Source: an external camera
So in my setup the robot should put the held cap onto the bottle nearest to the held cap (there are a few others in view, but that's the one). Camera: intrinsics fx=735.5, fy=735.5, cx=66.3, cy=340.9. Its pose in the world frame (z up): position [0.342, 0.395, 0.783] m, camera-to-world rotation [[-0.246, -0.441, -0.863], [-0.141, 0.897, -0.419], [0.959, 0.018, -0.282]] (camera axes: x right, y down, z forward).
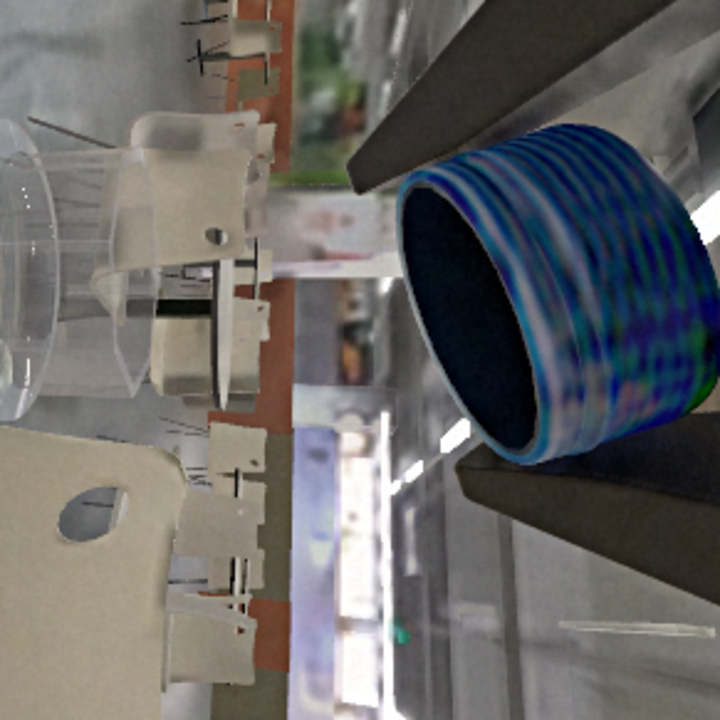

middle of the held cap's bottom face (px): (457,318)
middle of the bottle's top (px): (137,272)
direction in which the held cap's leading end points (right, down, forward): [-0.93, 0.32, 0.19]
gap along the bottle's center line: 33 mm
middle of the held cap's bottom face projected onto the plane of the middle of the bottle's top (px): (148,315)
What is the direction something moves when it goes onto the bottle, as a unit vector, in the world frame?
[0.00, 0.00, -1.00]
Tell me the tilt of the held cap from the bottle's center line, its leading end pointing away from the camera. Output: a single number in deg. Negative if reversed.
-6.2
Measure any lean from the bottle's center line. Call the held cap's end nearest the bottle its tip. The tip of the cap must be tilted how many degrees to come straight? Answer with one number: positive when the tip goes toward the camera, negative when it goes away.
-6.2°
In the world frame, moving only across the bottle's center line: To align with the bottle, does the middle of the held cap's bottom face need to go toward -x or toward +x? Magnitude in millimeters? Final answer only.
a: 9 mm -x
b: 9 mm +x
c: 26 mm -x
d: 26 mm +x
b
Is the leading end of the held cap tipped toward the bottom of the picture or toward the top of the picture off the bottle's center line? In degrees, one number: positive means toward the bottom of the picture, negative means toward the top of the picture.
19.5
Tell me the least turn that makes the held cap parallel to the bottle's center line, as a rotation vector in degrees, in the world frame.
[-20, -5, 0]
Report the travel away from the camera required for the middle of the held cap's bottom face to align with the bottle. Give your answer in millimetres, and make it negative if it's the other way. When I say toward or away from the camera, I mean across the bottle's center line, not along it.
-7
